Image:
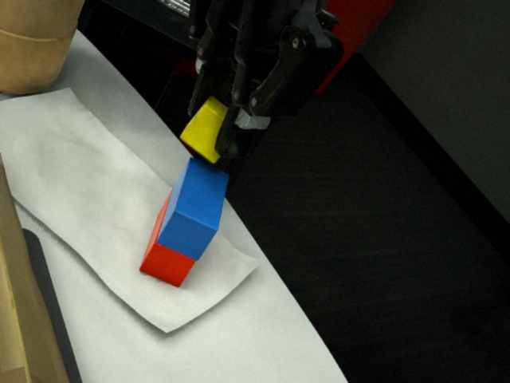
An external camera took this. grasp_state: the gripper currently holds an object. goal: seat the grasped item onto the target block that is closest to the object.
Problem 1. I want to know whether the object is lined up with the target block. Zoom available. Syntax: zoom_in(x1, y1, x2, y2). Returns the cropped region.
zoom_in(20, 0, 280, 260)
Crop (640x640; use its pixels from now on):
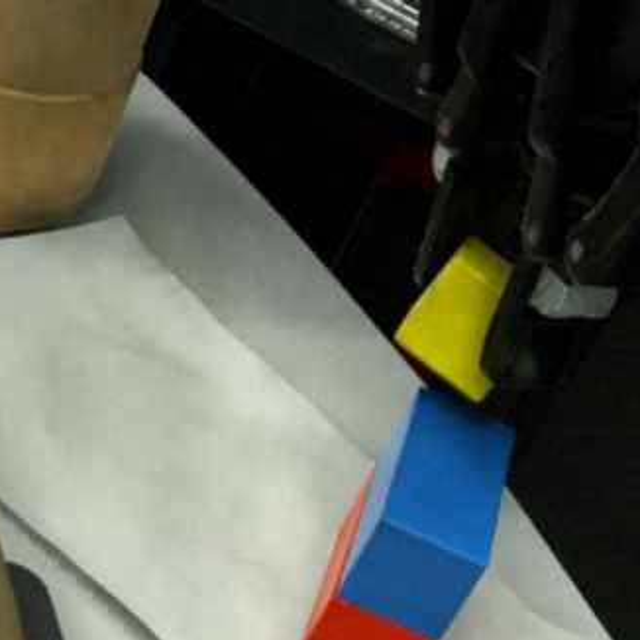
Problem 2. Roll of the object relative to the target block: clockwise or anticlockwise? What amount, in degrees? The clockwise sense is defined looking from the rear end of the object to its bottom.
Clockwise, 8 deg
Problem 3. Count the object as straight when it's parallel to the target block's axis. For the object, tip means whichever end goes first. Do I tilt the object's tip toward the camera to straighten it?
No.
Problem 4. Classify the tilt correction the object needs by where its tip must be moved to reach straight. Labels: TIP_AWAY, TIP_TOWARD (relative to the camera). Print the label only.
TIP_AWAY
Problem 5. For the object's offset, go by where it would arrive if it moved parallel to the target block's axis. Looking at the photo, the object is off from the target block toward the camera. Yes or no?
No
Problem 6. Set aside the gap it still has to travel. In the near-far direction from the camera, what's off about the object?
It's too far from the camera.
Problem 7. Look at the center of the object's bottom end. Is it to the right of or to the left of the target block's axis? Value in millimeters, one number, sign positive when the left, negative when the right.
16.9
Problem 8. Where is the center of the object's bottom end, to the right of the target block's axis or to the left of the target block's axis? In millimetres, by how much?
Left, 16.9 mm
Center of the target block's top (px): [453, 470]
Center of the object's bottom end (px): [442, 358]
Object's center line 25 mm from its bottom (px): [500, 285]
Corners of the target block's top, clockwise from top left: [420, 382], [517, 428], [489, 567], [380, 517]
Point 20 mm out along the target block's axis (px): [487, 413]
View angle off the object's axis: 72 deg
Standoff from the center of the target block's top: 7.7 mm
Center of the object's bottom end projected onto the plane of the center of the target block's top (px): [429, 379]
